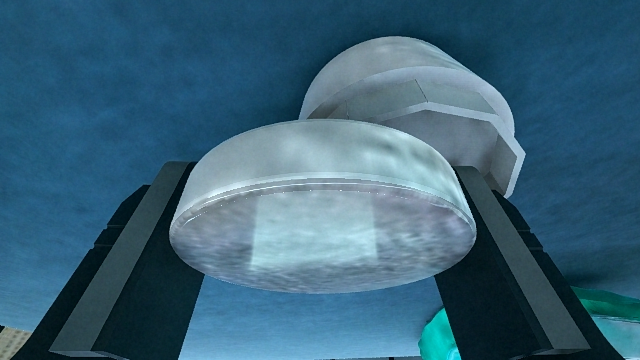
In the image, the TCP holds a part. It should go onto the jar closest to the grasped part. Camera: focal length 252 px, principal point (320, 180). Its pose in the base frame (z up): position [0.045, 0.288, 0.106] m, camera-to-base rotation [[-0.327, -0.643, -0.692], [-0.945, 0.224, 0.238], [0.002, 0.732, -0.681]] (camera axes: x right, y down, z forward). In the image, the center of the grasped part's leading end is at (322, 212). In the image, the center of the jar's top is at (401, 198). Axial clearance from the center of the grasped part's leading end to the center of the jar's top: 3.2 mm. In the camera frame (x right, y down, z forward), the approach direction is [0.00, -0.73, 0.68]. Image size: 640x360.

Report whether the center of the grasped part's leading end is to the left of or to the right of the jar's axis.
Left
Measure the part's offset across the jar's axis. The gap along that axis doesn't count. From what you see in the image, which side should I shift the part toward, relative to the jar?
The right
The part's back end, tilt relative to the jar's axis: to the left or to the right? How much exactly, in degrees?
1.2° left
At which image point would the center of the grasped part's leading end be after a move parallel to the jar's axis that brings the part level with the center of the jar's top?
(321, 201)
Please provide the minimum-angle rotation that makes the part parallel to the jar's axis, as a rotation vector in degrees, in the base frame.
[2, 6, 0]
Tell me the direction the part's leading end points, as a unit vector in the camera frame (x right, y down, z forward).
[0.00, -0.81, 0.59]
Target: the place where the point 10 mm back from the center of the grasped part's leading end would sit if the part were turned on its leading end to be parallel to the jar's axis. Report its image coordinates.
(322, 253)
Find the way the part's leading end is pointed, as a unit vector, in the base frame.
[0.11, -0.04, -0.99]
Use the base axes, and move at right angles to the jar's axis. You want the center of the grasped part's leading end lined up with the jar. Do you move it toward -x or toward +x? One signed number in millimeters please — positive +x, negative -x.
-5
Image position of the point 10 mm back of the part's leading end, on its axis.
(322, 255)
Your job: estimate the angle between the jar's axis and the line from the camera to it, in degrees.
53.6
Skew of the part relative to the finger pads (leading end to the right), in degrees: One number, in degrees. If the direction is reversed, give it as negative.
-0.1
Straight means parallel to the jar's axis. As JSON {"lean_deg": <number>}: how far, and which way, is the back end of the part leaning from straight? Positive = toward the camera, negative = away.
{"lean_deg": -6.7}
